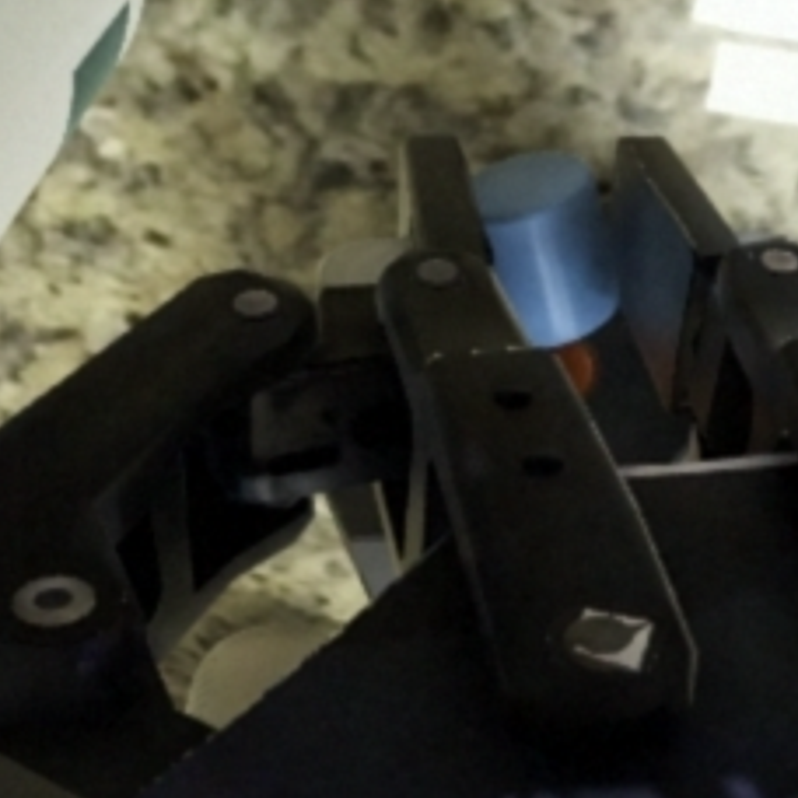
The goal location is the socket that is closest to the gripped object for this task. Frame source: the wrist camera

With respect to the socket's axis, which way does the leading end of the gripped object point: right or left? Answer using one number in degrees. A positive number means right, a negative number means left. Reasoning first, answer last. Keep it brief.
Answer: Leading end at [550, 307]
10 mm back along its center line: [534, 246]
If it were straight, that would be at [535, 248]
The difference has a component of 0.3 px left
At about 7.34 px/mm, that's 0.3 / 7.34 = 0.0 mm
Its rear end leans asin(0.0 / 10) = 0° that way
Answer: 0
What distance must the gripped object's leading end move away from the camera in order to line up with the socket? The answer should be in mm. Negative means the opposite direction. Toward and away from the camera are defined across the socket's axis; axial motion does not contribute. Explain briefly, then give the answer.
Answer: Leading end at [550, 307], socket at [516, 381]
Gap along the axis ≈ 9.0 mm
Pushed straight in, it lands at [562, 357]
Its miss has a component of 10.3 px away from the camera
Scale that way ≈ 4.04 px/mm
Offset = 10.3 / 4.04 = 2.5 mm
Answer: -2.5
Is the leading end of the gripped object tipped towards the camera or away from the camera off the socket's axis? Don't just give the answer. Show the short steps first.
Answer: If it were straight, the gripped object would be seen about 57° from end-on
It's seen about 60° from end-on
Its rear end leans 60 - 57 = 3° away from the camera, so its leading end points towards the camera
Answer: towards
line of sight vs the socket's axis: 54°
